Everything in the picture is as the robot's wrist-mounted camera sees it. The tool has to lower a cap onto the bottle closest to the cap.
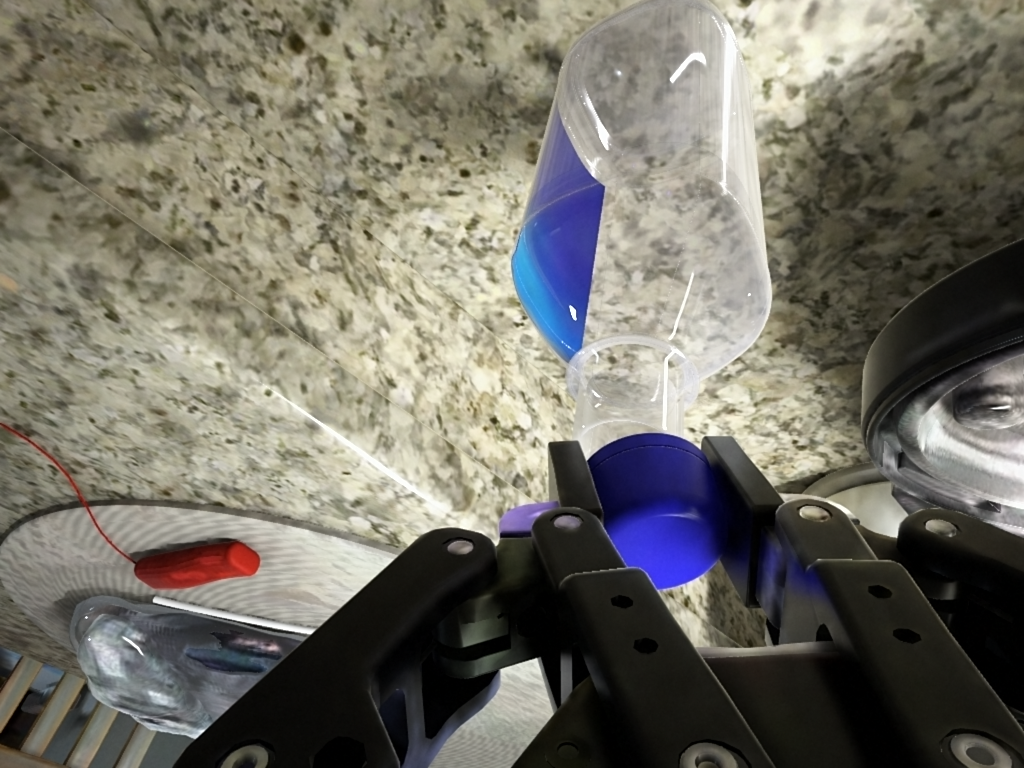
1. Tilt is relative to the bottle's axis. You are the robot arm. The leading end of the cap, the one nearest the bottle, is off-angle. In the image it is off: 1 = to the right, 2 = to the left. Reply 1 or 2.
2

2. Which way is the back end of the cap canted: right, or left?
It's canted right.

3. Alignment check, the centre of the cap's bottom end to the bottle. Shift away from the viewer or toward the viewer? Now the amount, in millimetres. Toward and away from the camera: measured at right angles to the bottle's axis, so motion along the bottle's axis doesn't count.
Toward, 3 mm

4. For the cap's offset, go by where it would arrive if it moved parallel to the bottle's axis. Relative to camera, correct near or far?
Near

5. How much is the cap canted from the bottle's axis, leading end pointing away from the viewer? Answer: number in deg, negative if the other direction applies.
+10

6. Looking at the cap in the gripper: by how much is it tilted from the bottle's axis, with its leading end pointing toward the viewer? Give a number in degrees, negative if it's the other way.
-10
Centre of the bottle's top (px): [626, 451]
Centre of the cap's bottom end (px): [643, 482]
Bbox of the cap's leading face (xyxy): [576, 431, 710, 527]
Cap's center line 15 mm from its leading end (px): [655, 534]
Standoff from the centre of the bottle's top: 6 mm
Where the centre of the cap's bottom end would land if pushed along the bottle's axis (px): [644, 459]
